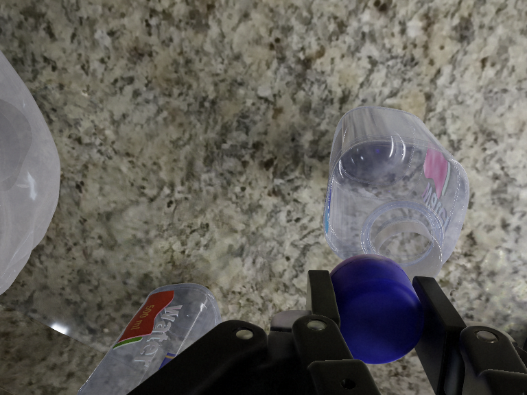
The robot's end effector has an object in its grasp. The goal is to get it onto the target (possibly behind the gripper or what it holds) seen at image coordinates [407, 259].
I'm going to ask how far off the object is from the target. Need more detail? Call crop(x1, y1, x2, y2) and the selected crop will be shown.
crop(240, 155, 480, 395)
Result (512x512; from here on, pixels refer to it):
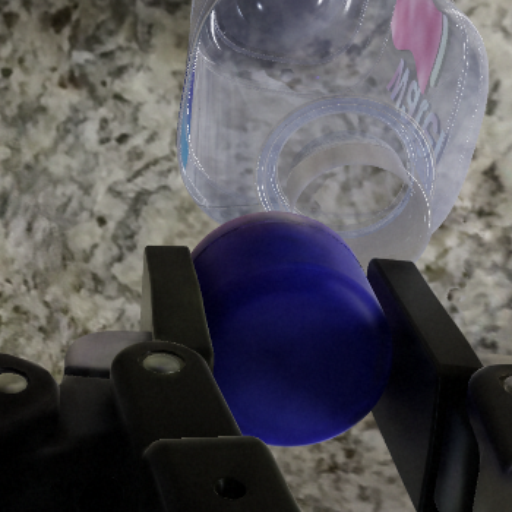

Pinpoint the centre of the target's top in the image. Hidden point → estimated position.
(356, 222)

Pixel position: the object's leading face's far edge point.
(287, 378)

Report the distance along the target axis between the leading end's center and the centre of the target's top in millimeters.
12.3 mm

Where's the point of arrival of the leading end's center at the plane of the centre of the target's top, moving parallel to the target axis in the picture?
(266, 261)

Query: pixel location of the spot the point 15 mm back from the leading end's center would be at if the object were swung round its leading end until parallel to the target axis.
(275, 348)

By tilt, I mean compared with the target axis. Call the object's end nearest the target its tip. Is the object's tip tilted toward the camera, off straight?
No.

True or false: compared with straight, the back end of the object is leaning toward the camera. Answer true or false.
true

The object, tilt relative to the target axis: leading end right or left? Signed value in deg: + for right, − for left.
-6

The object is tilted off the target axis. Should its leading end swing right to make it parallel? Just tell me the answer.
yes

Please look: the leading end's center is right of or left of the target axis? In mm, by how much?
16.3 mm left

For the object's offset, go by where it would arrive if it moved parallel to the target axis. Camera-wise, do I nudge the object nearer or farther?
nearer

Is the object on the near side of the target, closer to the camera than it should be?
No
